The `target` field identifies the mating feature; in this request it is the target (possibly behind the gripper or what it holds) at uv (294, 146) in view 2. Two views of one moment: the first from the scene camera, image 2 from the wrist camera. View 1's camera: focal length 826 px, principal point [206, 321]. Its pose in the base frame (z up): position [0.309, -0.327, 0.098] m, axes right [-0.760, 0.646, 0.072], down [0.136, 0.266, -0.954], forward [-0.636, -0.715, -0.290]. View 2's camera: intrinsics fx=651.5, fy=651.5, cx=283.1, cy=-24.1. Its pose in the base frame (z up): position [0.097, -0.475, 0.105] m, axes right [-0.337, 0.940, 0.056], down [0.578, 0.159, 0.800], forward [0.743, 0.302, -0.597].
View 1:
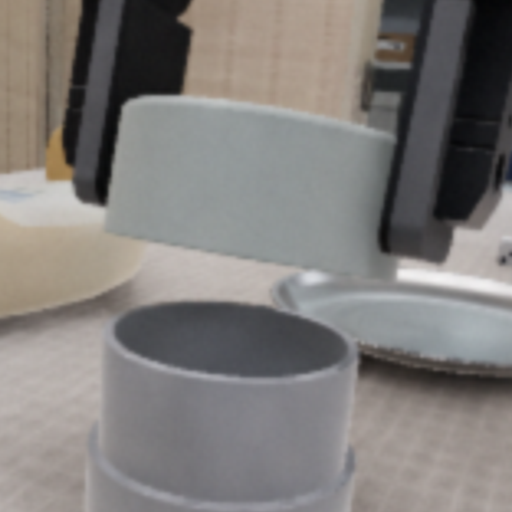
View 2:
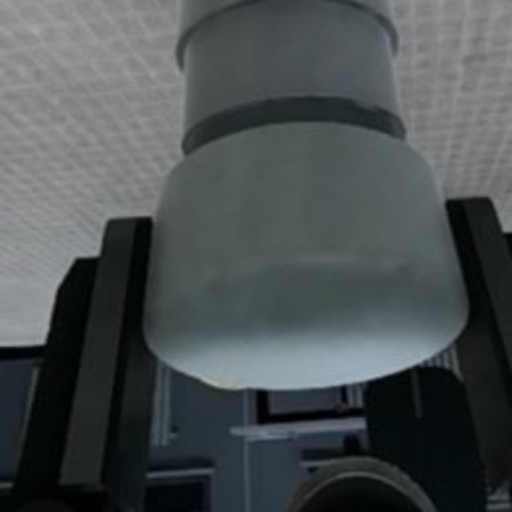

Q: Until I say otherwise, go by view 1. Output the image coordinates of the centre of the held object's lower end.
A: [248, 256]
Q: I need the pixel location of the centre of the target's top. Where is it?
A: [230, 335]
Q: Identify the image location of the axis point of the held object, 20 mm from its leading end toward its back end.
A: [268, 142]
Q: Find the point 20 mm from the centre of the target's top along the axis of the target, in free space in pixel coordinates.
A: [240, 222]
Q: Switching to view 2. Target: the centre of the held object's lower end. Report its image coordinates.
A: [298, 206]
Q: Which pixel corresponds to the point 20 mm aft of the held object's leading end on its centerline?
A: [306, 321]
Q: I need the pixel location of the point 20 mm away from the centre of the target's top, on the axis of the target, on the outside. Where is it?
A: [301, 250]
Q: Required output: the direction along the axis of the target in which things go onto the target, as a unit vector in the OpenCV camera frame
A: [-0.06, -0.80, 0.60]
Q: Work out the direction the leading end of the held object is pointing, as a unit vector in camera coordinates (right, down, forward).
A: [-0.05, -0.66, 0.75]
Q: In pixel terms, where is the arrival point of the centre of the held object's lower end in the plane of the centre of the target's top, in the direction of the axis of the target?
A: [293, 137]
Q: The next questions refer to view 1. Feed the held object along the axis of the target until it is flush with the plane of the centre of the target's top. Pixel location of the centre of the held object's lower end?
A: [241, 328]
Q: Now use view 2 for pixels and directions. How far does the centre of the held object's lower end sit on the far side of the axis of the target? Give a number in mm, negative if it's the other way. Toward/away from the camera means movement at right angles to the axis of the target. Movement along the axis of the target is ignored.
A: -4.6
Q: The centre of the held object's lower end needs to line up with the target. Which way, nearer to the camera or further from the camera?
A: further
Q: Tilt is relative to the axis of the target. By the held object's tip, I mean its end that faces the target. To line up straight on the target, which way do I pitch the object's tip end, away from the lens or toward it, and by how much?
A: Toward the lens, 12°
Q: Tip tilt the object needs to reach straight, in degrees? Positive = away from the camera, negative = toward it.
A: -12°
